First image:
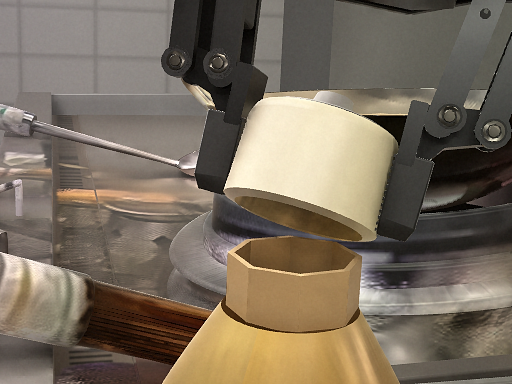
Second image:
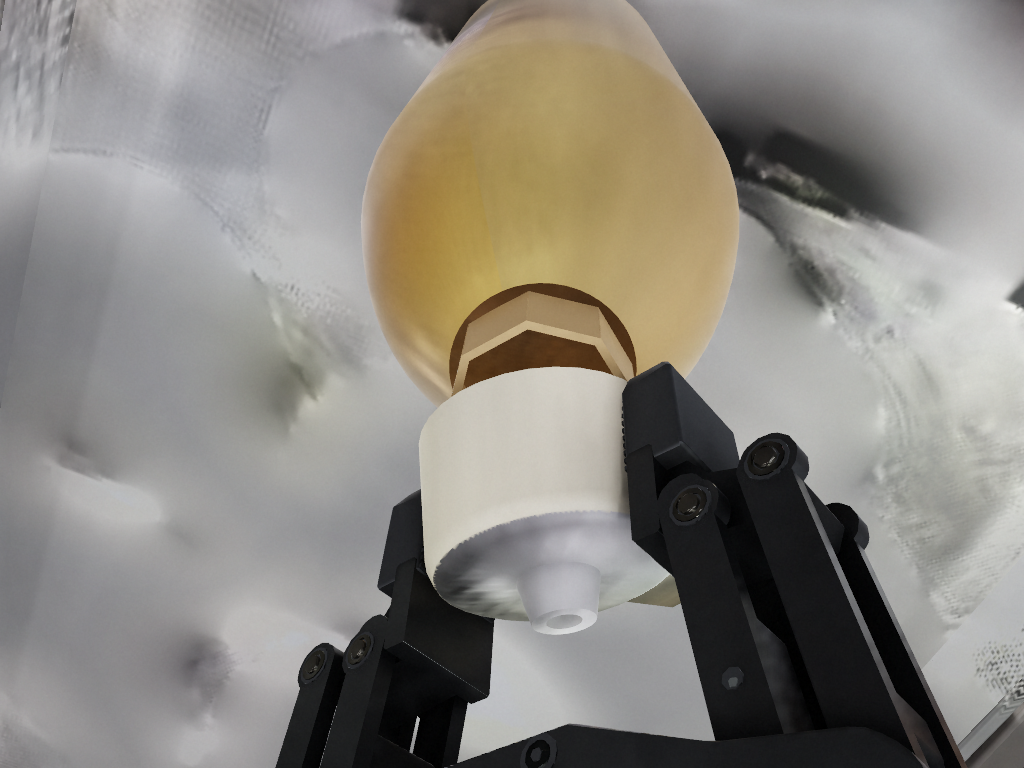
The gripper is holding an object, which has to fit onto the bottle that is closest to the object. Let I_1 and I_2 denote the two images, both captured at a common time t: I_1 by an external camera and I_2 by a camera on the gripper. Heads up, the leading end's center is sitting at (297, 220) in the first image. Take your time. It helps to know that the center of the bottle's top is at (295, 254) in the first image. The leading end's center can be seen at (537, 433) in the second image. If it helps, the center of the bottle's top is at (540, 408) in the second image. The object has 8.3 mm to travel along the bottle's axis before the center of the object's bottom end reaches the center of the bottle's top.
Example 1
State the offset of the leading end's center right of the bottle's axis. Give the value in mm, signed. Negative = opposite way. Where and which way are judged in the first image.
+0.1
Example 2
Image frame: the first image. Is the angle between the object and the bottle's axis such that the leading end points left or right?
left
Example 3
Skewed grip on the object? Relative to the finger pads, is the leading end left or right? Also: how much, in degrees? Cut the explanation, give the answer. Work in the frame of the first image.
left, 0.9 degrees
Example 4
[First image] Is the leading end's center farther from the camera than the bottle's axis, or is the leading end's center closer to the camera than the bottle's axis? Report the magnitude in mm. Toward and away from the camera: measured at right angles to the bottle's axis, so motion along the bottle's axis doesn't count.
closer, 0.3 mm
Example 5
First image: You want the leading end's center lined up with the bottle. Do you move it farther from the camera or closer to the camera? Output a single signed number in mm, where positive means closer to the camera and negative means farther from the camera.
-0.3
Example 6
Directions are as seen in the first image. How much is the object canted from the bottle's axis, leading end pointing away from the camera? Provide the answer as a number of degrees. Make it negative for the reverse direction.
-23.9
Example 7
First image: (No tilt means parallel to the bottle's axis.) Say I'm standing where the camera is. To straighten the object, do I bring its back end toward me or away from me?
Toward
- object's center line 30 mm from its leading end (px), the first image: (334, 101)
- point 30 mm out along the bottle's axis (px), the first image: (302, 127)
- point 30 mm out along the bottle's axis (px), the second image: (536, 515)
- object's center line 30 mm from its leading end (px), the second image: (561, 616)
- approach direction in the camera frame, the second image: [0.05, -0.45, 0.89]
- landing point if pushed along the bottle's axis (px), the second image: (538, 408)
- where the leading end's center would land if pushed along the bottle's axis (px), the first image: (295, 254)
